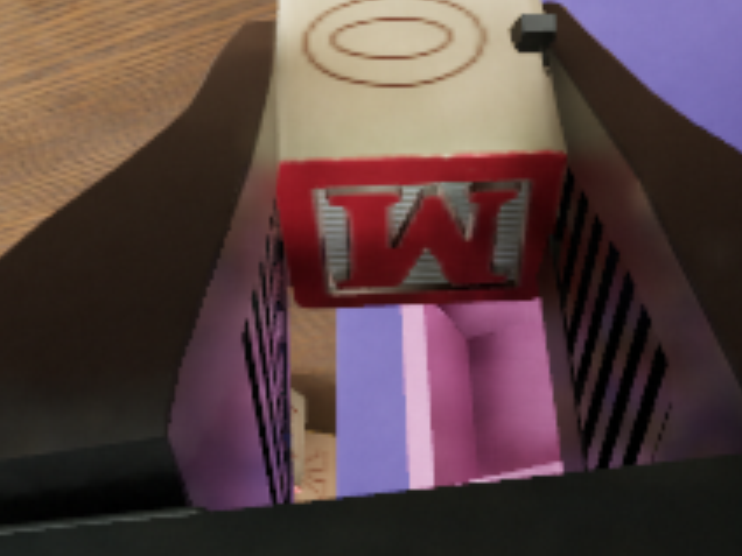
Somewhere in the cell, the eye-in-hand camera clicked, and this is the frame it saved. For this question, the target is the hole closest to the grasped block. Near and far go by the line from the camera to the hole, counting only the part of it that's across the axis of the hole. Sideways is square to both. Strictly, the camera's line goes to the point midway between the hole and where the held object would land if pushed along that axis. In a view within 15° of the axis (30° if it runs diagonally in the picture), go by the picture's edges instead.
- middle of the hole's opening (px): [525, 361]
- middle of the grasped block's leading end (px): [414, 202]
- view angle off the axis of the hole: 31°
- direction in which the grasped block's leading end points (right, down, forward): [0.02, 0.65, 0.76]
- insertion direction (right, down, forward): [0.44, 0.57, 0.69]
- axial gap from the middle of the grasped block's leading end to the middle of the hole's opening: 38 mm
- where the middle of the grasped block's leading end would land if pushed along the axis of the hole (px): [521, 324]
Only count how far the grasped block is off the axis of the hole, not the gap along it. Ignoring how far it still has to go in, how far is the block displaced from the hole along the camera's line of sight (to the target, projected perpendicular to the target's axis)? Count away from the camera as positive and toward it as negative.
+5 mm
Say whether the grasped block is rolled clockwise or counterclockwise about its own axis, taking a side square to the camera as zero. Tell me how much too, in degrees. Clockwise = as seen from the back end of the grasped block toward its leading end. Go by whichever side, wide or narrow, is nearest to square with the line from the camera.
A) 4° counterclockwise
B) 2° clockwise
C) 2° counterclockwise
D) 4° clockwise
C
